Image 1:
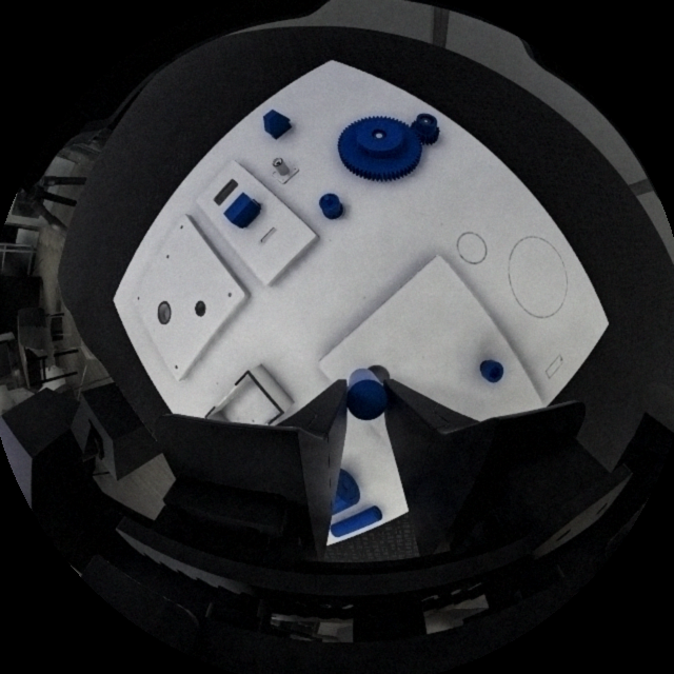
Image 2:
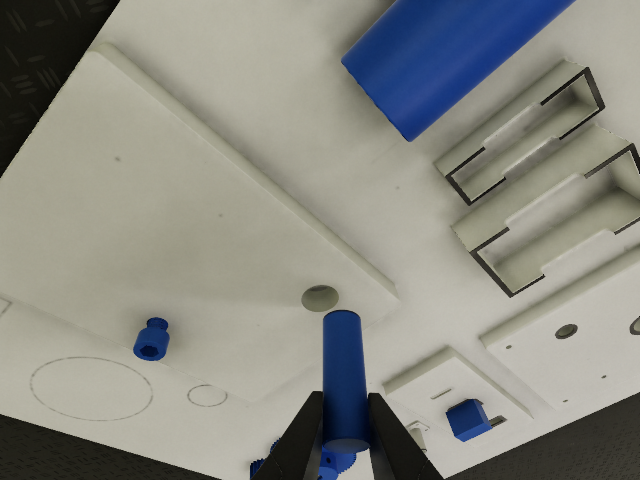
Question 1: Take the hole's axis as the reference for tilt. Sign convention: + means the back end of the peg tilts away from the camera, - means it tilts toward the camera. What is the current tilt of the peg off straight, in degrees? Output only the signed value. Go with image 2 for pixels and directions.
+7
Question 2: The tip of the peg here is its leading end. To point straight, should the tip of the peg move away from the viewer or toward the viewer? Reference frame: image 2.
away
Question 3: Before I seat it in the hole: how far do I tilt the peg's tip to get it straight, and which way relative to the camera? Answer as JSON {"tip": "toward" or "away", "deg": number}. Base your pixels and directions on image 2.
{"tip": "away", "deg": 7}
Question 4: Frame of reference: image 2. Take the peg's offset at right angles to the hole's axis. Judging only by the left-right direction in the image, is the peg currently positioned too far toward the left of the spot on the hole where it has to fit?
No
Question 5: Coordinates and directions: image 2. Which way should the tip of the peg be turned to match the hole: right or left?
Left
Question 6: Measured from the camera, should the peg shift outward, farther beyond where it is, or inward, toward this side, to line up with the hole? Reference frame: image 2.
Inward
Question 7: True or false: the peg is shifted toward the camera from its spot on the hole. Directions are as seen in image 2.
False
